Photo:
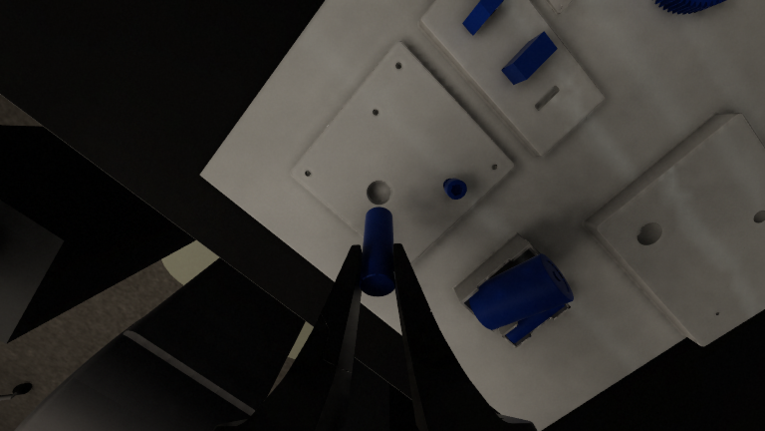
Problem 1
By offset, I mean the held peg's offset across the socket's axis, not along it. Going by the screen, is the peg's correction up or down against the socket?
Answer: The correction is up on the screen.
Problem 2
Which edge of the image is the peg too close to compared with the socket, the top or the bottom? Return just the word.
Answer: bottom
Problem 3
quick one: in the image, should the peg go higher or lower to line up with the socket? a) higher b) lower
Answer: a
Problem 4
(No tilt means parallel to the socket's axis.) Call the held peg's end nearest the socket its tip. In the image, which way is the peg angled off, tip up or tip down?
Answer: Tip up
